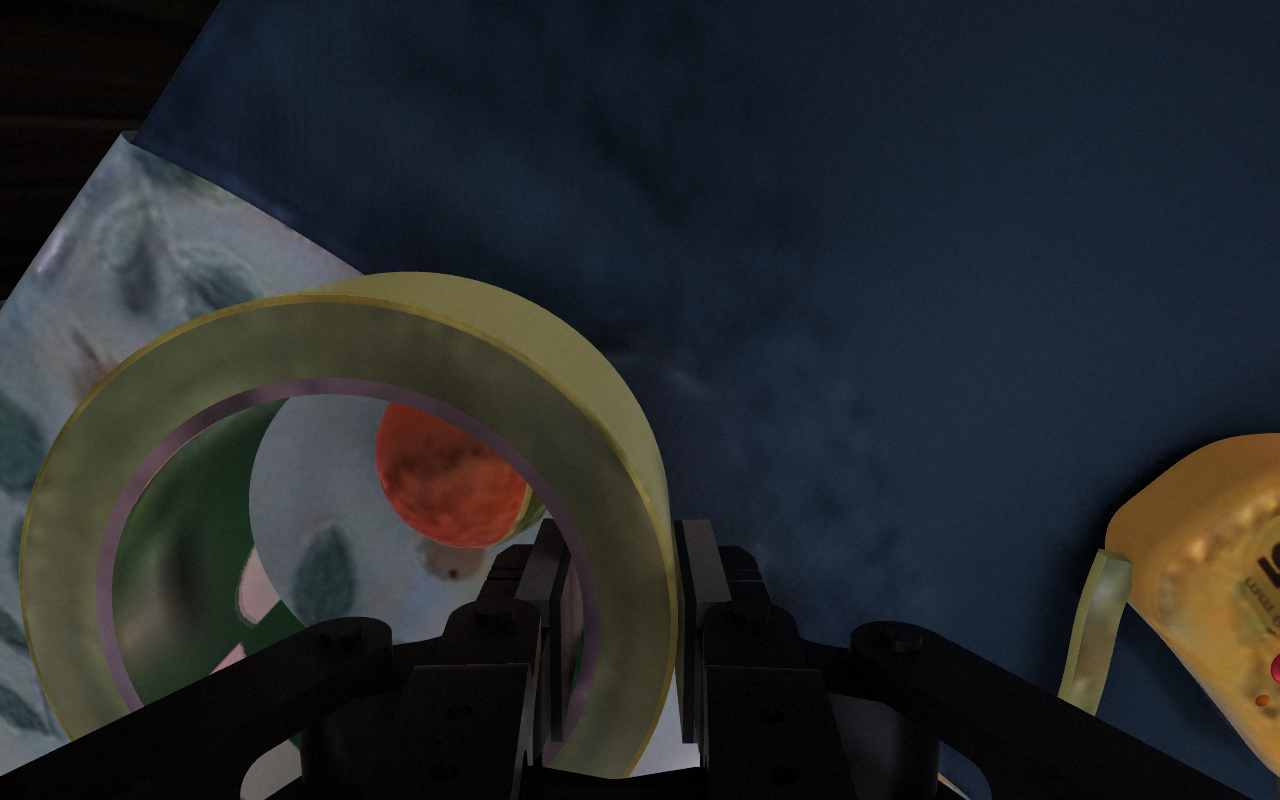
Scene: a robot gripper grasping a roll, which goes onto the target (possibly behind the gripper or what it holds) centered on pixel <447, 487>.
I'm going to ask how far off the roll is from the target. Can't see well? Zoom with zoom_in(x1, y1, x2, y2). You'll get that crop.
zoom_in(0, 20, 760, 780)
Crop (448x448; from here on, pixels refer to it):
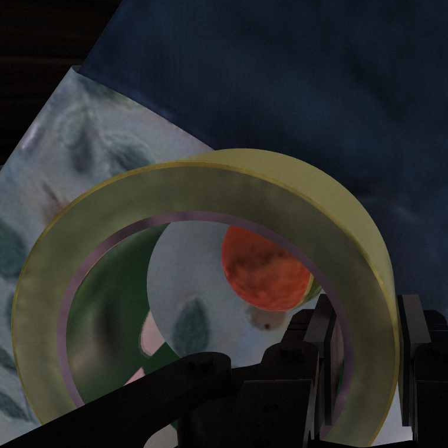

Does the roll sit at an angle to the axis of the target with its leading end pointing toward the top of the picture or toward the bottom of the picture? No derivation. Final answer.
Down

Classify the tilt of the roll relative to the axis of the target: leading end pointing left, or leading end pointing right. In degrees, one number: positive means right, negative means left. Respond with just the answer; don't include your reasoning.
-3.1

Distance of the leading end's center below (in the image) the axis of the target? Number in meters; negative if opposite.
0.0000
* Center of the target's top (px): (264, 275)
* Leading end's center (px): (250, 293)
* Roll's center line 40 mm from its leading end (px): (214, 344)
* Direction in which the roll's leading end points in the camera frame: [0.01, -0.22, 0.98]

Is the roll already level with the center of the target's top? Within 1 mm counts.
No
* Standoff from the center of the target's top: 0.0177 m
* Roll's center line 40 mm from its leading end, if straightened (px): (207, 352)
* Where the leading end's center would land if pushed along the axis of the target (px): (263, 275)
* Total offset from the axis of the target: 0.0000 m
